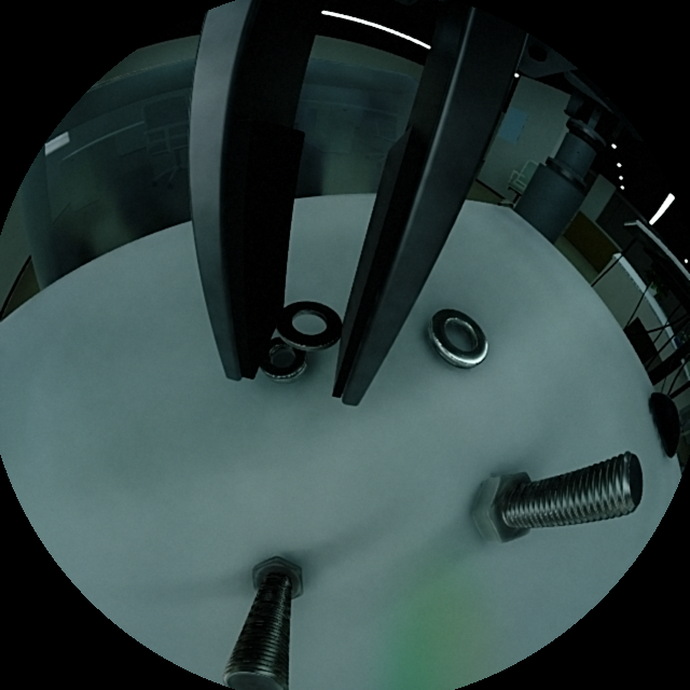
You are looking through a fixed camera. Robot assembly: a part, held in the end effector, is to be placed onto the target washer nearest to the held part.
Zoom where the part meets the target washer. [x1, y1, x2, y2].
[230, 260, 400, 430]
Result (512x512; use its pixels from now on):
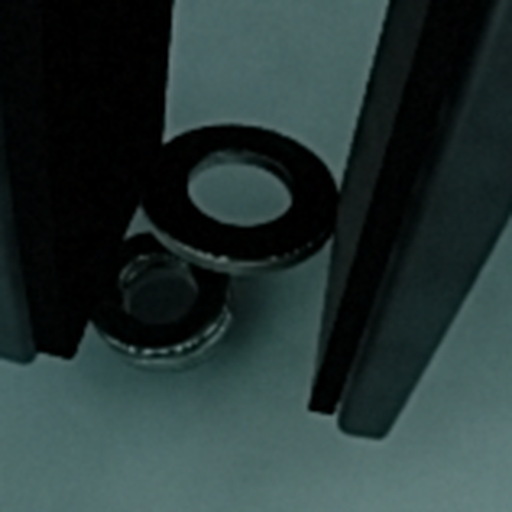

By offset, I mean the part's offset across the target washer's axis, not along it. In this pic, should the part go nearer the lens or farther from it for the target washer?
Farther

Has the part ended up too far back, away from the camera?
No

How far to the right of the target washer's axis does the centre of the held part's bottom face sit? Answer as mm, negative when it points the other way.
+9.3

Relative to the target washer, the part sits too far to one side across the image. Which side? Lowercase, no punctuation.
right

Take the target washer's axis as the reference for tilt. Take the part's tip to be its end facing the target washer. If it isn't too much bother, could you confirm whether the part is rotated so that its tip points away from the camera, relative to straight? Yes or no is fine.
No

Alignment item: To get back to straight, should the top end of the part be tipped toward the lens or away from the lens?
The top end should be tipped 9° toward the lens.
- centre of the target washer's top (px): [158, 289]
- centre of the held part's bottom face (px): [239, 200]
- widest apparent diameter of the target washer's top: 145 px
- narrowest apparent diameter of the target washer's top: 126 px
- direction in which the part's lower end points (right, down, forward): [-0.20, 0.66, 0.72]
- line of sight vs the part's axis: 46°
